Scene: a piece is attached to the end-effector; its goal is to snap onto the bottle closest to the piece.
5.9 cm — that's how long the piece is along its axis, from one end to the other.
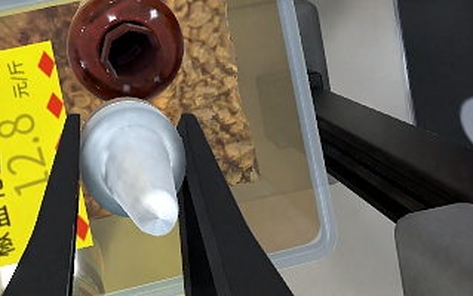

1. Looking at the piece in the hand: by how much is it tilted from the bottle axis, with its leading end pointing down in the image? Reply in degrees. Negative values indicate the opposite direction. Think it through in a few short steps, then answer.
Leading end at (126,145)
50 mm back along its center line: (152,201)
If it were straight, that would be at (149,233)
The difference has a component of 30.9 px up in the image
At about 5.38 px/mm, that's 30.9 / 5.38 = 5.7 mm
Its back end leans asin(5.7 / 50) = 7° that way, so its leading end points down in the image
Answer: 7

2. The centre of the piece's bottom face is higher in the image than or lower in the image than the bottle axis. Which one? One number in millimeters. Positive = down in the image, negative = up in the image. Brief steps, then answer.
Leading end at (126,145), bottle at (134,56)
Gap along the axis ≈ 33.9 mm
Pushed straight on, it lands at (117,115)
Its miss has a component of 57.9 px down in the image
Scale that way ≈ 2.76 px/mm
Offset = 57.9 / 2.76 = 21.0 mm
Answer: 21.0

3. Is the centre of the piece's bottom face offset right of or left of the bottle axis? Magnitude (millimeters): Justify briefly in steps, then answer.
Leading end at (126,145), bottle at (134,56)
Gap along the axis ≈ 33.9 mm
Pushed straight on, it lands at (117,115)
Its miss has a component of 16.1 px left
Scale that way ≈ 2.77 px/mm
Offset = 16.1 / 2.77 = 5.8 mm
Answer: 5.8 mm left

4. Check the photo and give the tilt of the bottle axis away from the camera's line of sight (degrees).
10

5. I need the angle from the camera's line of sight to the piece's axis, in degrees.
13

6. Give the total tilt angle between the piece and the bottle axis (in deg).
7
